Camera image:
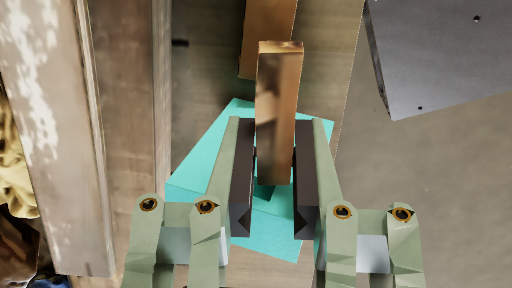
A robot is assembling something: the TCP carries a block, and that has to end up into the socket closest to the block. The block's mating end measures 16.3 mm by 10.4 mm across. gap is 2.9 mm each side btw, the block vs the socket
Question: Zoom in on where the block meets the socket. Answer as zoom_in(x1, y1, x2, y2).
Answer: zoom_in(160, 60, 370, 270)
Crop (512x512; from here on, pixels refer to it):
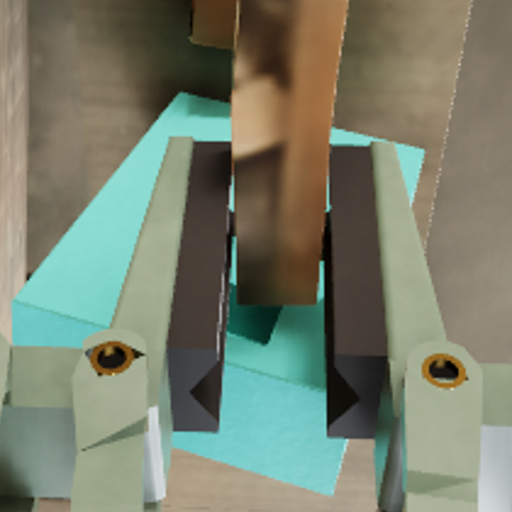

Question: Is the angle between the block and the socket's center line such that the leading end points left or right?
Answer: right

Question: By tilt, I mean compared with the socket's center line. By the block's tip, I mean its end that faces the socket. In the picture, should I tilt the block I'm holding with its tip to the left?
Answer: Yes

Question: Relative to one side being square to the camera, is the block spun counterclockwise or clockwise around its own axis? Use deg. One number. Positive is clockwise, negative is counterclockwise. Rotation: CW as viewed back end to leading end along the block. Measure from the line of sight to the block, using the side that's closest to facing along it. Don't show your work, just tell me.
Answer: -1

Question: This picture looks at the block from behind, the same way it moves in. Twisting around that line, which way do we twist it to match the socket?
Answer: Clockwise.

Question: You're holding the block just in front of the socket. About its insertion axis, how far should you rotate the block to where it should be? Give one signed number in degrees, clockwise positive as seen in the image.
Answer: +15°

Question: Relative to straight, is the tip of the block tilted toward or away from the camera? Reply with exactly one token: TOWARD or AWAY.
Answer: AWAY

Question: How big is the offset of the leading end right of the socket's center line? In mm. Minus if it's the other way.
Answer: 9.7

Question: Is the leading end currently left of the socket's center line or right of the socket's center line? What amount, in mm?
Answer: right, 9.7 mm

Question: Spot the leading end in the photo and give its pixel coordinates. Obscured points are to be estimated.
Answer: (276,289)

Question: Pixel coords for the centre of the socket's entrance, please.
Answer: (225,307)

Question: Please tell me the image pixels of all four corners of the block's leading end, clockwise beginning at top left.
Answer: (237,270), (315,272), (316,309), (235,307)

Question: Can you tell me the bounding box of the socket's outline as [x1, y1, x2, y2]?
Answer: [161, 271, 286, 346]

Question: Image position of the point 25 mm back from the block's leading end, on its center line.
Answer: (280,196)

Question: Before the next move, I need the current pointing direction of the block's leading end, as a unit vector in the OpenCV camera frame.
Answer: [0.00, 0.75, 0.67]

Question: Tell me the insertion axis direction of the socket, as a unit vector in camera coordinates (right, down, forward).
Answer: [-0.10, 0.82, 0.56]

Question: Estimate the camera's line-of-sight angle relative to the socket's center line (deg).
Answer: 50 degrees

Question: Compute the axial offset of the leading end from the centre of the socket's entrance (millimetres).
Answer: 5.8 mm

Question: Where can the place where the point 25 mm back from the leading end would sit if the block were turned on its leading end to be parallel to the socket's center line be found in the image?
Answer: (292,186)

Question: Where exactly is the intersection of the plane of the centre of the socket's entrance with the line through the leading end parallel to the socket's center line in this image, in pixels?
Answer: (272,310)

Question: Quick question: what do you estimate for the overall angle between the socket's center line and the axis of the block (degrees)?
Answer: 9 degrees
